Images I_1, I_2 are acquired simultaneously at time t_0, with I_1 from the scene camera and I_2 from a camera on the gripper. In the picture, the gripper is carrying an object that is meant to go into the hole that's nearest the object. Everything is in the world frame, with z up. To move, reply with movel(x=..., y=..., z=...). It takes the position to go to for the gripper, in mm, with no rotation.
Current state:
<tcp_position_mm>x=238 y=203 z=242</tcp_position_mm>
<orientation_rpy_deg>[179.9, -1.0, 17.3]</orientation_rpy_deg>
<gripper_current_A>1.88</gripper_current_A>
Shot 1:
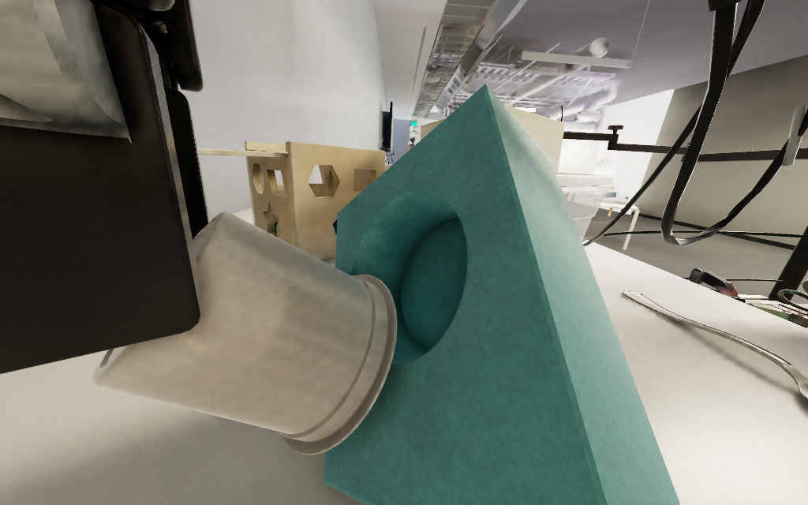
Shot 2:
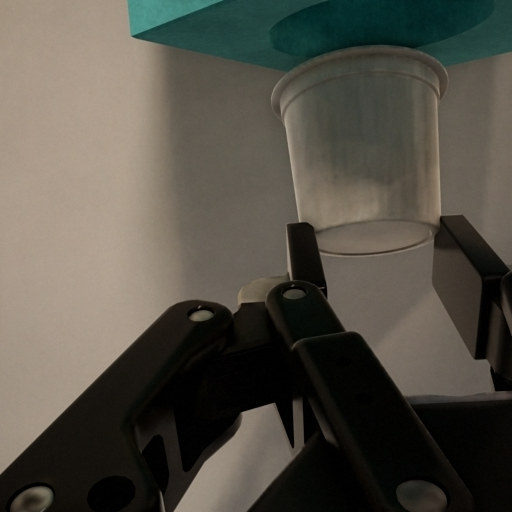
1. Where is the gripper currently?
x=238 y=203 z=242
